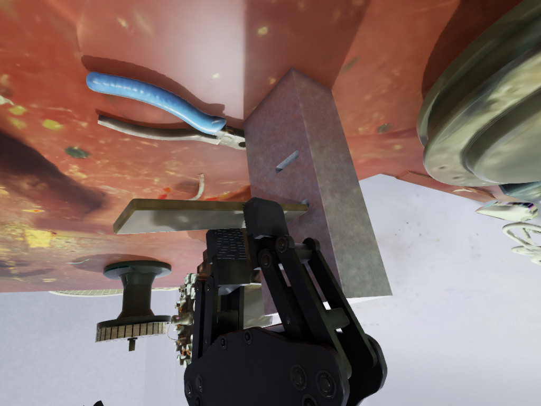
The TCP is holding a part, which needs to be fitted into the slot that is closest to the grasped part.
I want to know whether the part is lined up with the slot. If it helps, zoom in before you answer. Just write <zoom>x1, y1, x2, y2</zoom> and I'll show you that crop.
<zoom>180, 110, 370, 300</zoom>
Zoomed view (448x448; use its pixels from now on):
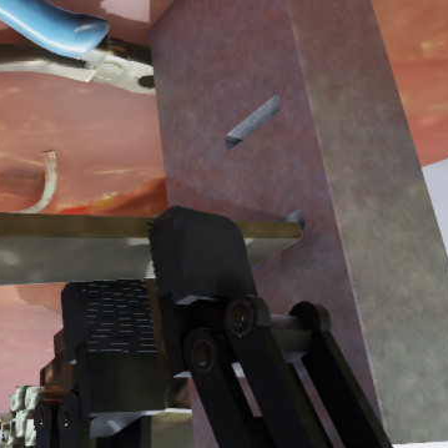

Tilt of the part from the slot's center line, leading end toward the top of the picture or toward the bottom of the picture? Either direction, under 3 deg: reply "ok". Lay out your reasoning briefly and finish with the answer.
Leading end at (270, 248)
50 mm back along its center line: (110, 250)
If it were straight, that would be at (92, 216)
The difference has a component of 29.0 px toward the bottom of the picture
At about 4.89 px/mm, that's 29.0 / 4.89 = 5.9 mm
Its tail end leans asin(5.9 / 50) = 7° that way, so its leading end points toward the top of the picture
Answer: up

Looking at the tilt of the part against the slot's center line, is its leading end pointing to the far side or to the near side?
far side

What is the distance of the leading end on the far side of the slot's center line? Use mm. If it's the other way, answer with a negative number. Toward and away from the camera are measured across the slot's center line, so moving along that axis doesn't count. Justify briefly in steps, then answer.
Leading end at (270, 248), slot at (272, 235)
Gap along the axis ≈ 3.2 mm
Pushed straight in, it lands at (279, 250)
Its miss has a component of 9.8 px to the near side
Scale that way ≈ 2.58 px/mm
Offset = 9.8 / 2.58 = 3.8 mm
Answer: -3.8

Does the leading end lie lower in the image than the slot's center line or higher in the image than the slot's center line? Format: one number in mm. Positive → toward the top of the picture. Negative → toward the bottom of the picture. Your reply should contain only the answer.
-3.3

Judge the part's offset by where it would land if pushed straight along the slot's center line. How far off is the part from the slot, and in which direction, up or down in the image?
3.3 mm down

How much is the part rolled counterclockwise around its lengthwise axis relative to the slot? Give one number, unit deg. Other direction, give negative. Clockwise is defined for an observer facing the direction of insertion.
3

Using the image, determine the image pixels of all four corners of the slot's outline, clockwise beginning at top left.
(241, 243), (301, 206), (305, 227), (244, 262)

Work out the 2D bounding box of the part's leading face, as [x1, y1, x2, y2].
[238, 221, 304, 273]

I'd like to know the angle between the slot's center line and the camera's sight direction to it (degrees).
49

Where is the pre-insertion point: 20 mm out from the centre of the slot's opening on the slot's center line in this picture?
(211, 223)
